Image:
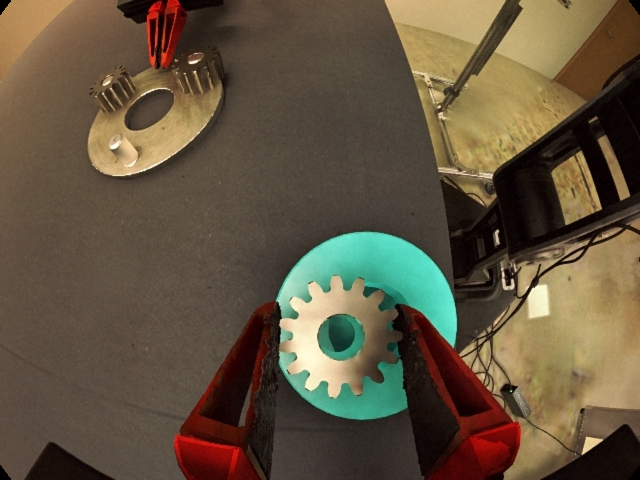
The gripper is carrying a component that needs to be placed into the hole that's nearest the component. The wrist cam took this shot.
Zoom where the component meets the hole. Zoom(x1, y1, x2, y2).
zoom(160, 170, 430, 440)
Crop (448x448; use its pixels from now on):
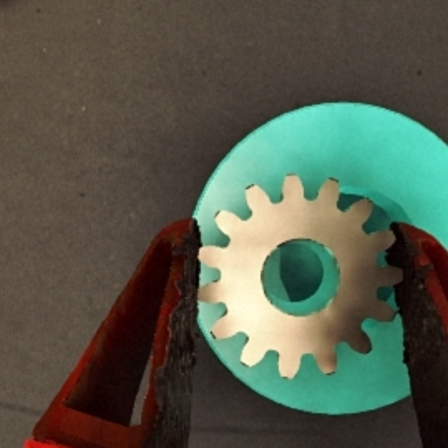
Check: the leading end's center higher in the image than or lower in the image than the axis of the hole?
lower
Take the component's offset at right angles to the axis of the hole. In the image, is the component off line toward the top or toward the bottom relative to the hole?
Toward the bottom
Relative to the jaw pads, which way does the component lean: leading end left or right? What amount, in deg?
0°
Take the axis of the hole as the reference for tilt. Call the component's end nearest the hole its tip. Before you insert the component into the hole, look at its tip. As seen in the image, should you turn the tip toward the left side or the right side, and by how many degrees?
The left side, 5 degrees
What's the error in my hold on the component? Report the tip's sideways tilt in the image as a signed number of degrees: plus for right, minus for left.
5°
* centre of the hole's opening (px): (353, 259)
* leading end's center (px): (293, 272)
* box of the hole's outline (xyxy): [279, 186, 421, 331]
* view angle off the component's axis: 4°
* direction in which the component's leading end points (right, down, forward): [0.00, 0.31, 0.95]
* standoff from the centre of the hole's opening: 16 mm
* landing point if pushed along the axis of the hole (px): (285, 269)
